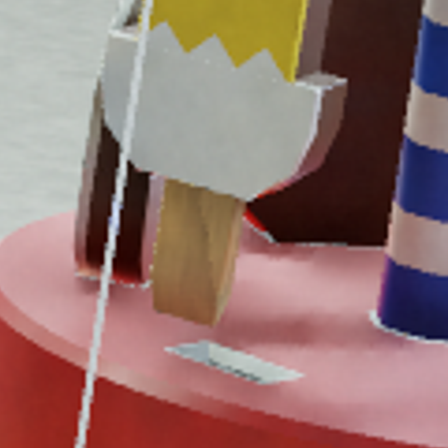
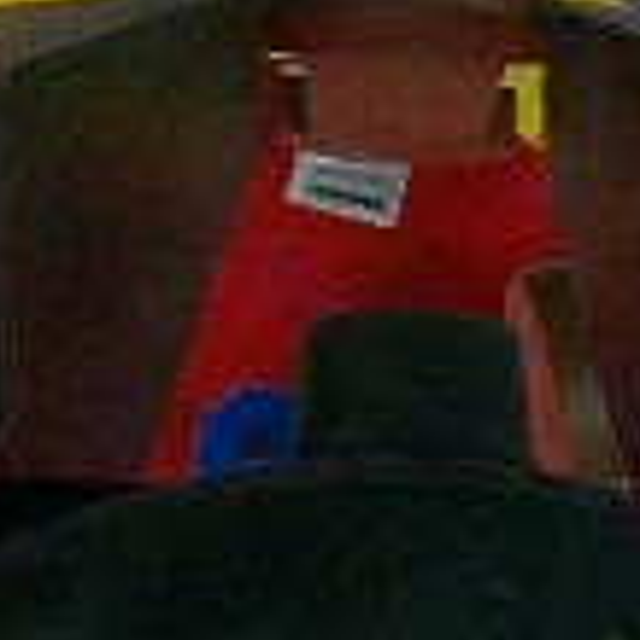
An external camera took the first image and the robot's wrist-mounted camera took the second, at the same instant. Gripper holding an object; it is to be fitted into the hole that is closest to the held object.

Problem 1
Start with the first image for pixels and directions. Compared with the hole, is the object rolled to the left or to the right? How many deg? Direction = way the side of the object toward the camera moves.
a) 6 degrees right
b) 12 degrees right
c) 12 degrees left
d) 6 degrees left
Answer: b
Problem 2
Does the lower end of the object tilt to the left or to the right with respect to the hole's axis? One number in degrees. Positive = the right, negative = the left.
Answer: 0
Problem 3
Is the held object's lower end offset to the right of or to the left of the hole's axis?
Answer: left
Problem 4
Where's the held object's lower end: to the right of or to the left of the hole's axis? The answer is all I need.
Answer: left
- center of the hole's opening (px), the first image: (234, 362)
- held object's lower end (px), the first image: (184, 318)
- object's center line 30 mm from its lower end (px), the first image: (227, 56)
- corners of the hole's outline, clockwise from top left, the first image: (176, 350), (209, 344), (292, 374), (259, 380)
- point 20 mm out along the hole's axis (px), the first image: (262, 188)
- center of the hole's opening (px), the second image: (347, 183)
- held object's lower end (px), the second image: (392, 157)
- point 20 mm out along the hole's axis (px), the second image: (348, 153)
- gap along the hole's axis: 0.0041 m
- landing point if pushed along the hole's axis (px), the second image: (391, 163)
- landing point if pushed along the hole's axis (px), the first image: (179, 354)
